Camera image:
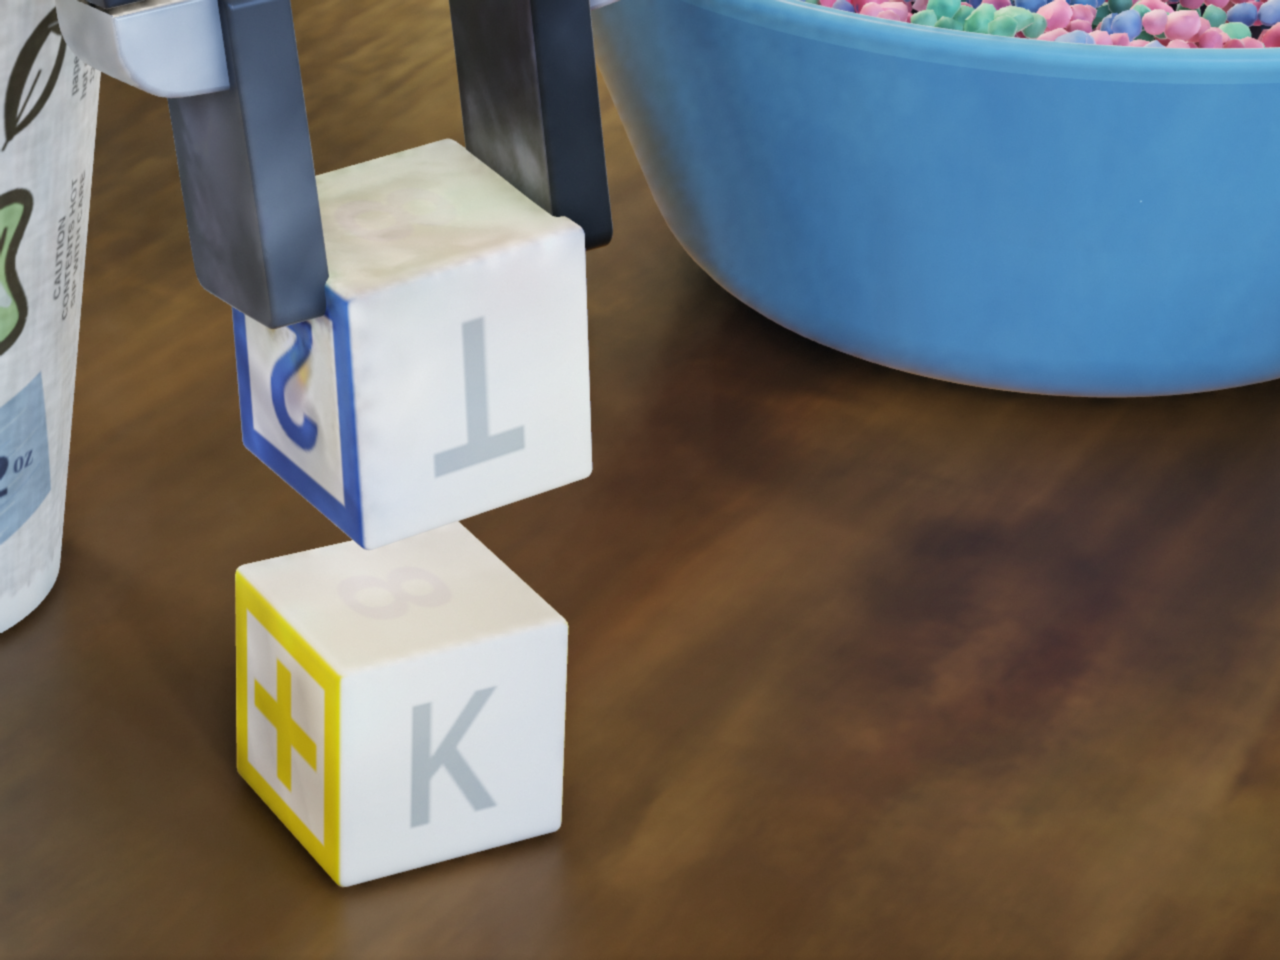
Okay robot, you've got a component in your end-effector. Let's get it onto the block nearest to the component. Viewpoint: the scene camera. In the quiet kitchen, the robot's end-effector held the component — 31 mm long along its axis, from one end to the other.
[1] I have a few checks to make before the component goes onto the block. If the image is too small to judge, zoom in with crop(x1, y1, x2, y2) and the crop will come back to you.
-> crop(60, 110, 740, 790)
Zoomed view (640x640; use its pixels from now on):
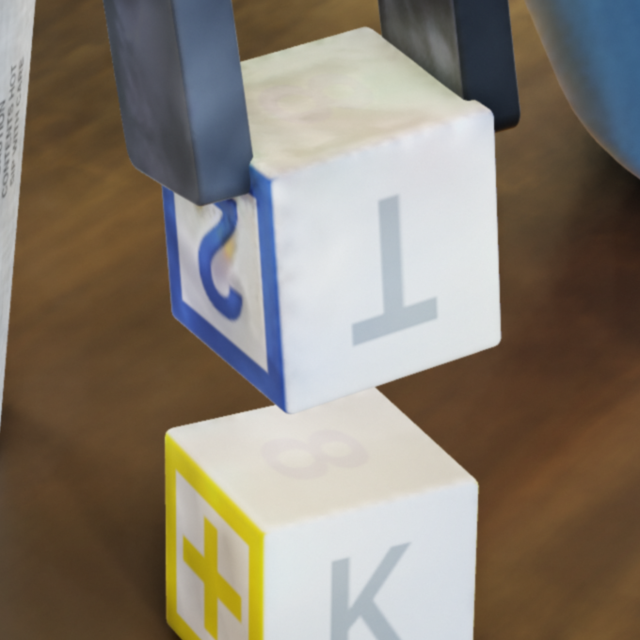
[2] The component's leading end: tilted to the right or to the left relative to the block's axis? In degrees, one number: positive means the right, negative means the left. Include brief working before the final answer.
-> Leading end at (335, 332)
30 mm back along its center line: (322, 107)
If it were straight, that would be at (338, 103)
The difference has a component of 16.2 px to the left
At about 8.59 px/mm, that's 16.2 / 8.59 = 1.9 mm
Its tail end leans asin(1.9 / 30) = 4° that way, so its leading end points to the right
=> +4
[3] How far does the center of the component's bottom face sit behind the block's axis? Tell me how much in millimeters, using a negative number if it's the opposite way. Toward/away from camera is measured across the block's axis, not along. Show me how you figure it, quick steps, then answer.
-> Leading end at (335, 332), block at (320, 453)
Gap along the axis ≈ 17.7 mm
Pushed straight on, it lands at (333, 461)
Its miss has a component of 8.1 px toward the viewer
Scale that way ≈ 3.91 px/mm
Offset = 8.1 / 3.91 = 2.1 mm
=> -2.1
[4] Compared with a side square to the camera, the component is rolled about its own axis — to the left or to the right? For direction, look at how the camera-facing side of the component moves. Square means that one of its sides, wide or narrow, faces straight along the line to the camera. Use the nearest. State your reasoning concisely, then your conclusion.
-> Across its leading end, its midline runs from (226, 368) to (441, 297)
Square to the camera, that would run from (210, 339) to (459, 325)
So it's rolled about 28° to the right
=> Right
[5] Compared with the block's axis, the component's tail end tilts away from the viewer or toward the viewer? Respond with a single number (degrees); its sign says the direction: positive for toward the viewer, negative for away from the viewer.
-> +2
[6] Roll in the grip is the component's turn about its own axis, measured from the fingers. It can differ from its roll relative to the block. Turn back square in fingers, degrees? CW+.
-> +3°
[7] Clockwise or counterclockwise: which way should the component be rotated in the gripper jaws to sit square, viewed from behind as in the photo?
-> Clockwise
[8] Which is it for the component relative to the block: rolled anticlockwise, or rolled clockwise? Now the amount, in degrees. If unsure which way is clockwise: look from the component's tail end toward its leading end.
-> Anticlockwise, 3 deg
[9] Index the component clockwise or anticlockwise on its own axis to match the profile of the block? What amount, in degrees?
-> Clockwise, 3 deg
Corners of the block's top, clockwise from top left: (160, 426), (372, 379), (483, 480), (263, 533)
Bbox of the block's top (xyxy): [160, 379, 483, 533]
